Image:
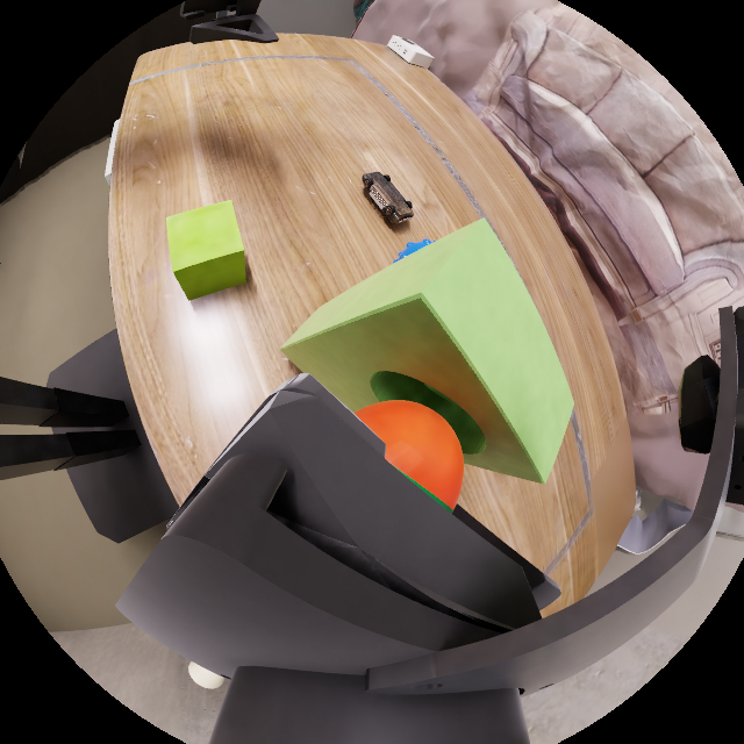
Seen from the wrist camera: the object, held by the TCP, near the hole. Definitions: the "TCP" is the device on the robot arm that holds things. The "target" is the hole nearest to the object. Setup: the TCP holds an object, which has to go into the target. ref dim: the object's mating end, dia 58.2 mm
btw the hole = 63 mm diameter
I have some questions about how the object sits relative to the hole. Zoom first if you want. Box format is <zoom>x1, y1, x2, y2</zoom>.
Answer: <zoom>280, 310, 560, 590</zoom>
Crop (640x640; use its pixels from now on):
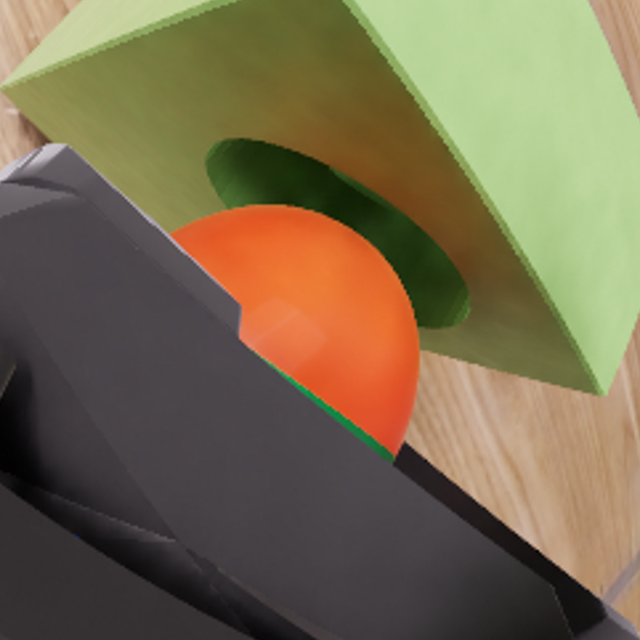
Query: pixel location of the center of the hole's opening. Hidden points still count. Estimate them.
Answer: (331, 243)
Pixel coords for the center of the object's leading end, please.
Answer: (351, 237)
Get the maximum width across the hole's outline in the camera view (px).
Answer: 307 px
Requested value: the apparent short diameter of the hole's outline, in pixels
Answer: 109 px
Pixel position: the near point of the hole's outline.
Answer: (365, 185)
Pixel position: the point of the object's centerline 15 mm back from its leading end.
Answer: (305, 302)
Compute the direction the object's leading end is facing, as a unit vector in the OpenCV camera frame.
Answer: [0.61, -0.74, 0.27]
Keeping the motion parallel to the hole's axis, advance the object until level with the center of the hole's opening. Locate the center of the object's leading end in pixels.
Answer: (354, 233)
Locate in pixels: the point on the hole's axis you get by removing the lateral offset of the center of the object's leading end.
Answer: (328, 247)
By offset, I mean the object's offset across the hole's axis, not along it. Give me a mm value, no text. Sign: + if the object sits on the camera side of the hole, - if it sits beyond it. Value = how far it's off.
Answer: 11.4
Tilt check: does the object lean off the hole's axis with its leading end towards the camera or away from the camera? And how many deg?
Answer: towards, 4°
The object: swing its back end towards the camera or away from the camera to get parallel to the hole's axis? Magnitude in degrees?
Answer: towards, 4°
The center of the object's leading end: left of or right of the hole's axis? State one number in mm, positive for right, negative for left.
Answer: +2.8
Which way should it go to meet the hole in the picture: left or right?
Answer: Left
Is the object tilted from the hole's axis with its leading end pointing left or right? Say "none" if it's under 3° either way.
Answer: none
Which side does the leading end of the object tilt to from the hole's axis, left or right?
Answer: right
